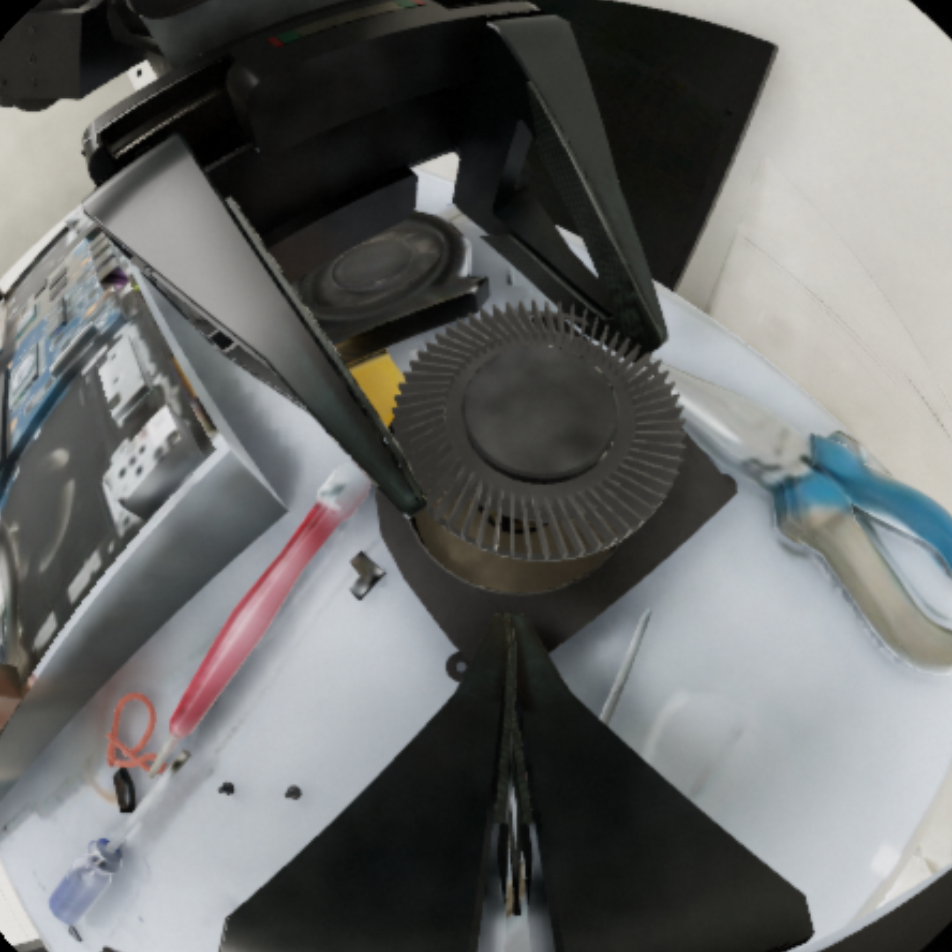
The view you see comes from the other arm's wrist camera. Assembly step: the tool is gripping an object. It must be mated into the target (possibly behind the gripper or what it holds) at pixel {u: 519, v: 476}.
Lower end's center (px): (539, 417)
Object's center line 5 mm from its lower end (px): (541, 404)
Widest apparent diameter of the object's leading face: 284 px
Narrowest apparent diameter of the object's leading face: 247 px
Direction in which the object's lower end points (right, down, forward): [0.06, 0.38, 0.92]
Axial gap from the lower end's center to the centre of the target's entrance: 28 mm
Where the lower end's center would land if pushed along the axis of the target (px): (534, 478)

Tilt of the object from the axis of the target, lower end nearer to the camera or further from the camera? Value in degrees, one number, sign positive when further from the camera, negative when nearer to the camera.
2
